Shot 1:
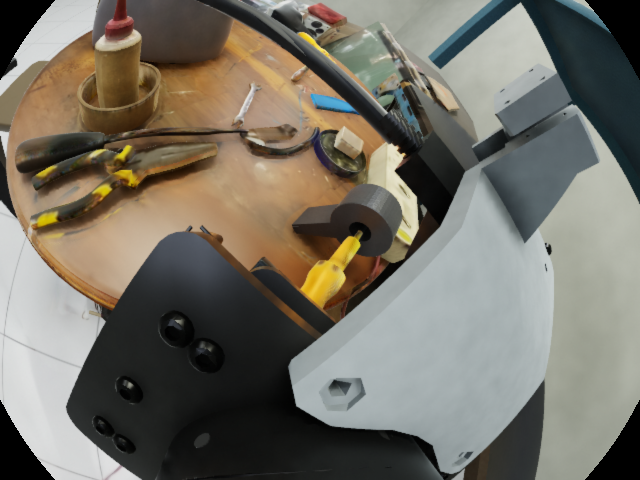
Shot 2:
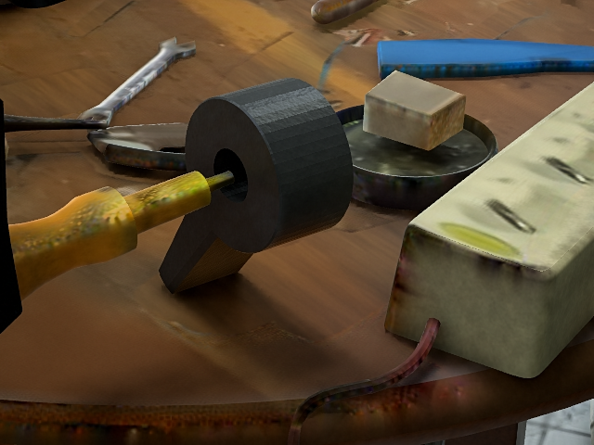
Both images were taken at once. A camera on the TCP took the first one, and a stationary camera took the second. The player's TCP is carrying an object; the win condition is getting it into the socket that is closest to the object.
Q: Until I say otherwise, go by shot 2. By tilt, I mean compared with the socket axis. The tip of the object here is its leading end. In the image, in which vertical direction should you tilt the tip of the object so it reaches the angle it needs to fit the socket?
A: Down

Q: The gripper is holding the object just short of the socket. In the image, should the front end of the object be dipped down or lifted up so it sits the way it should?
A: down

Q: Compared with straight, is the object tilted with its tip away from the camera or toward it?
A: It's tilted with its tip toward the camera.

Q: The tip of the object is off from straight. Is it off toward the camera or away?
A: toward

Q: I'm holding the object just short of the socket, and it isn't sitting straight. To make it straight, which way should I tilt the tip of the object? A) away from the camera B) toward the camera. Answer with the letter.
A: A
